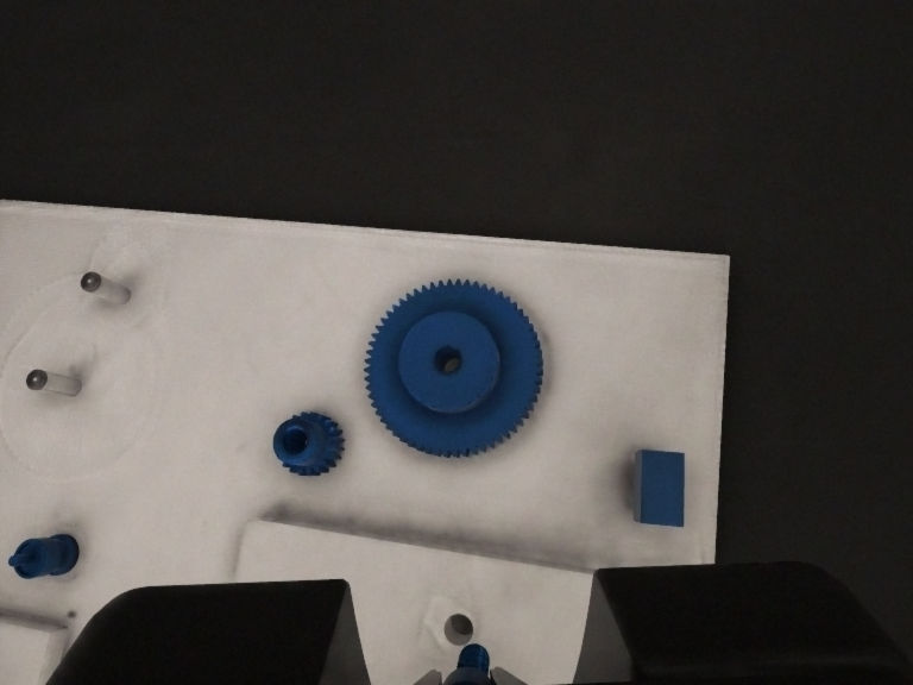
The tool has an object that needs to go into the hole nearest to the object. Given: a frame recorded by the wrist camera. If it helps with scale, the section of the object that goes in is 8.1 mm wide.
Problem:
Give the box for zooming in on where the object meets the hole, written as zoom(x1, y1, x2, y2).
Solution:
zoom(420, 565, 540, 685)
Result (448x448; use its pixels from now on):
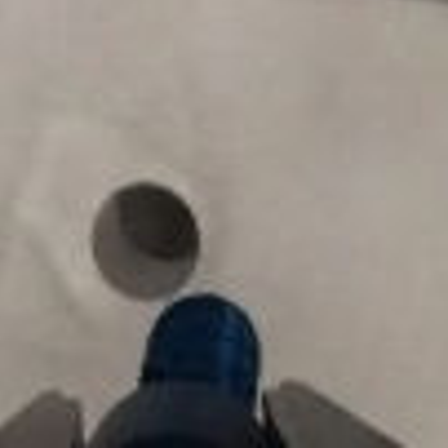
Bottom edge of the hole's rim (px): (145, 300)
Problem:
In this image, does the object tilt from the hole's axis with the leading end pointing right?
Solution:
No
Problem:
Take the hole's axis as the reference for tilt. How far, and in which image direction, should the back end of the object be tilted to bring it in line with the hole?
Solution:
2.3° to the left
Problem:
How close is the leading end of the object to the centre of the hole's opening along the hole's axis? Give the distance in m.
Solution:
Unclear from nearly end-on: roughly 0.014 to 0.036 m. A side view would help.
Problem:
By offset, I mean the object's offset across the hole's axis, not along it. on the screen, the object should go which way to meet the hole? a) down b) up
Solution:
b
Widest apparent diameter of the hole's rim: 117 px
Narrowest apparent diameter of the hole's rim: 106 px
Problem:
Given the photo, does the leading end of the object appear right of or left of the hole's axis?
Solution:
Right
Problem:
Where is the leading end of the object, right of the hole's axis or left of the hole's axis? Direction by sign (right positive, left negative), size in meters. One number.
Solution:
+0.008
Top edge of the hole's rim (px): (145, 183)
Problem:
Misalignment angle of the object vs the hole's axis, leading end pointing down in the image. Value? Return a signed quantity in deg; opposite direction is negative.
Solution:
-7.8
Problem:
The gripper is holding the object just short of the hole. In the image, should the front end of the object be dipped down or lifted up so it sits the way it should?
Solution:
down
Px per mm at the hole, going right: 12.0
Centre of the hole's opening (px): (145, 241)
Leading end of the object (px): (204, 348)
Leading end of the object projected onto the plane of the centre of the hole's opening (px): (236, 271)
